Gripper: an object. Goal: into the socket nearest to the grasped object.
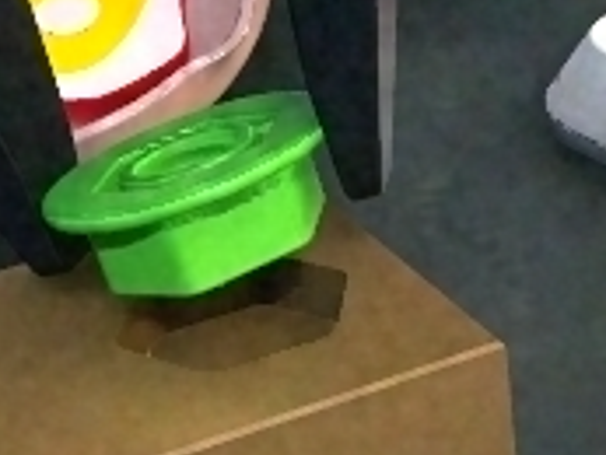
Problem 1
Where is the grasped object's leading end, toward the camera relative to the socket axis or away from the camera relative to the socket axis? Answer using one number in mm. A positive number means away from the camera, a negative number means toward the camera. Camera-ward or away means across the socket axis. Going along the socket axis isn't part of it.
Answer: 1.7
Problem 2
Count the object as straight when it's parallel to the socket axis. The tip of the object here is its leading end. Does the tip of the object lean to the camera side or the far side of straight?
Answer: It leans to the camera side, by 6°.
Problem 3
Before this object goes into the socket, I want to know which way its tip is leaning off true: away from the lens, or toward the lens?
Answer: Toward the lens
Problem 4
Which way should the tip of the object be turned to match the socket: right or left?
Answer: Left
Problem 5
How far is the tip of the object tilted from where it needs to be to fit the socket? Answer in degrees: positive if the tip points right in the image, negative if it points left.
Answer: +10°
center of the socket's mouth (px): (234, 307)
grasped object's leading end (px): (220, 246)
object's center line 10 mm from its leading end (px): (191, 167)
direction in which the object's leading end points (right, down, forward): [0.32, 0.91, 0.28]
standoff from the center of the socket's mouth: 7.2 mm
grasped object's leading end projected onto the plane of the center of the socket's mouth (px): (230, 301)
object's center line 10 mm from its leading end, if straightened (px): (206, 166)
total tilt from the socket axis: 12 degrees
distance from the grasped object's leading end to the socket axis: 1.7 mm
